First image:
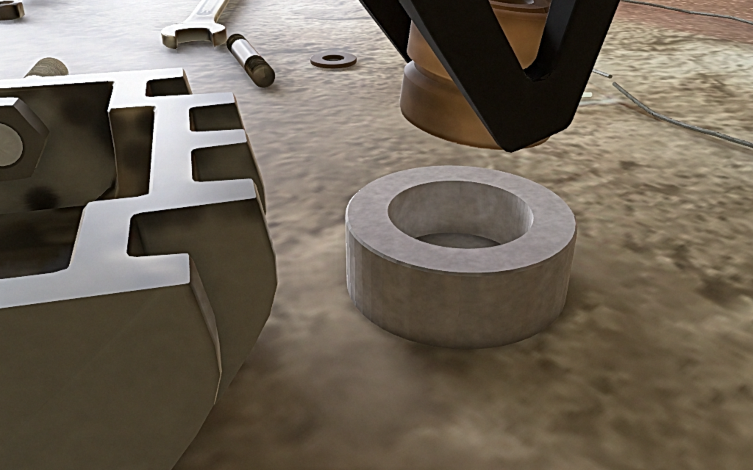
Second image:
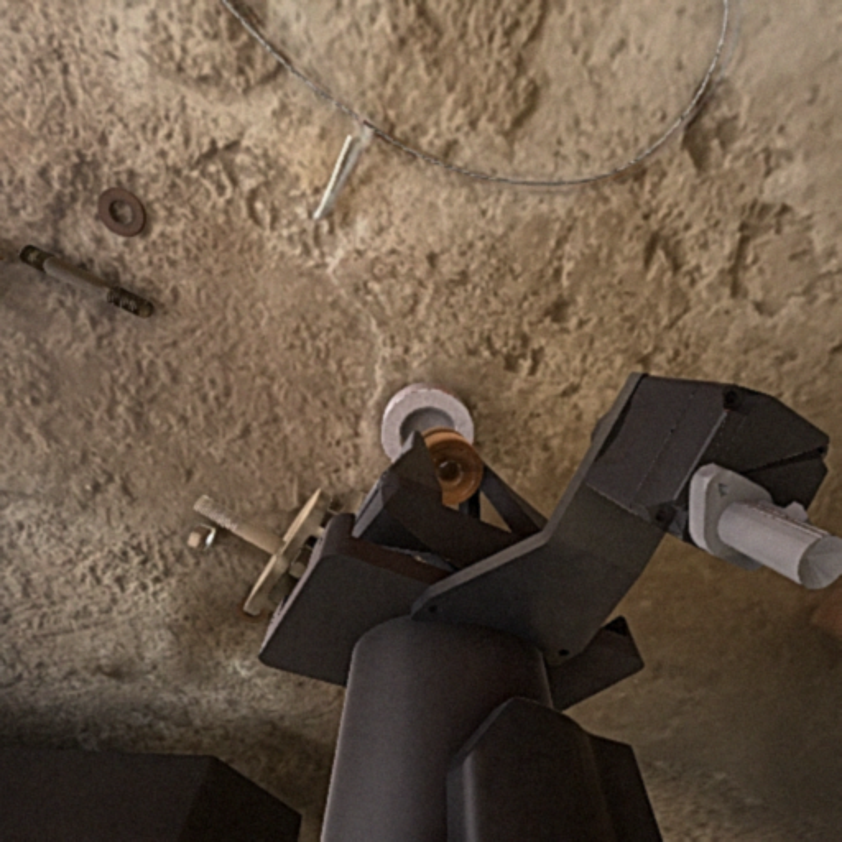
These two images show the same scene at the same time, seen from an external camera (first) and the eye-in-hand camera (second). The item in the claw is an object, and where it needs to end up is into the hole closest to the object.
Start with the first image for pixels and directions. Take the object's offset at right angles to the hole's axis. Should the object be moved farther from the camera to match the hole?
Yes

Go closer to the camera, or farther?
Farther.

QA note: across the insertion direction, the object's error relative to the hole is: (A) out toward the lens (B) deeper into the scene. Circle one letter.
A

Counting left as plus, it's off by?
-2 mm

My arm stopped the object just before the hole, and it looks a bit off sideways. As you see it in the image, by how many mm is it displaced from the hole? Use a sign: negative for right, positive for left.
-2 mm

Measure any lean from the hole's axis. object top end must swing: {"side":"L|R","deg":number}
{"side":"L","deg":7}

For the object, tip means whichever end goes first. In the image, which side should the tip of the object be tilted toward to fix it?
Right

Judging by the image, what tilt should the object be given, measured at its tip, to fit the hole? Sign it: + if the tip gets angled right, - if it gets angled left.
7°
